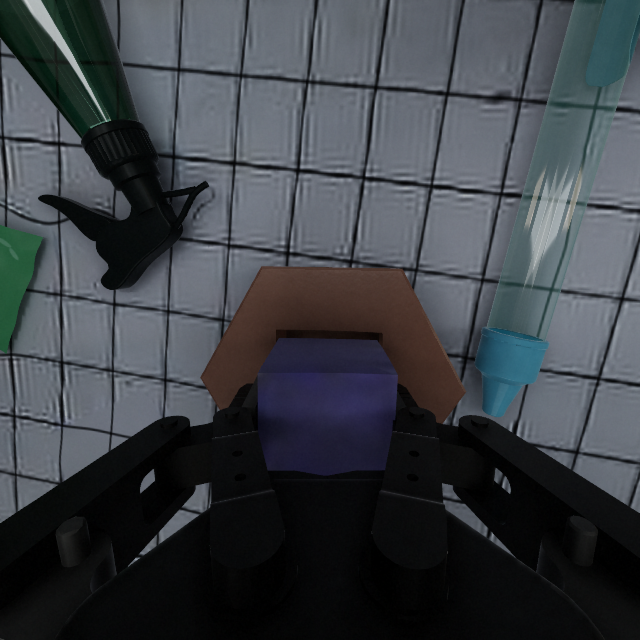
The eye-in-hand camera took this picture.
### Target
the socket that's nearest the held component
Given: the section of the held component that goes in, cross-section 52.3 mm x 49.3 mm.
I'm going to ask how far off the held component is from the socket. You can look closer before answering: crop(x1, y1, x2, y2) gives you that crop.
crop(210, 280, 420, 490)
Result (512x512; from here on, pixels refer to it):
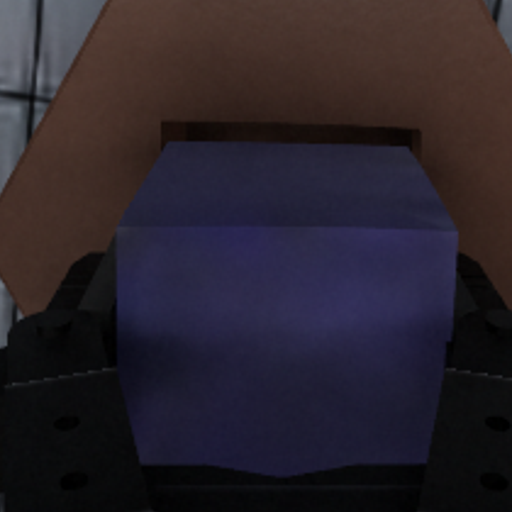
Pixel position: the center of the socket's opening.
(287, 255)
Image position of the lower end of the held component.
(284, 262)
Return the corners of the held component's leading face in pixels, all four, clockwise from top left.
(168, 140), (408, 145), (395, 376), (168, 371)
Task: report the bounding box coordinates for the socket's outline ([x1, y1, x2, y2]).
[160, 118, 423, 388]
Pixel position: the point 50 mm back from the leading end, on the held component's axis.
(292, 393)
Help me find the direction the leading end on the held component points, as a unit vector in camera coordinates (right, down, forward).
[0.00, -0.19, 0.98]
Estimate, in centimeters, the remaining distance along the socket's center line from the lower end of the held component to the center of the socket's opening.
0.42 cm
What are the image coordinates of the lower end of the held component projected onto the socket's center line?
(285, 262)
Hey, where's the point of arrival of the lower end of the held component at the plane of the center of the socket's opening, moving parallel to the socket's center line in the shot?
(286, 255)
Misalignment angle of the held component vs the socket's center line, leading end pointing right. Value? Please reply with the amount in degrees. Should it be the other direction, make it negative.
-6.5
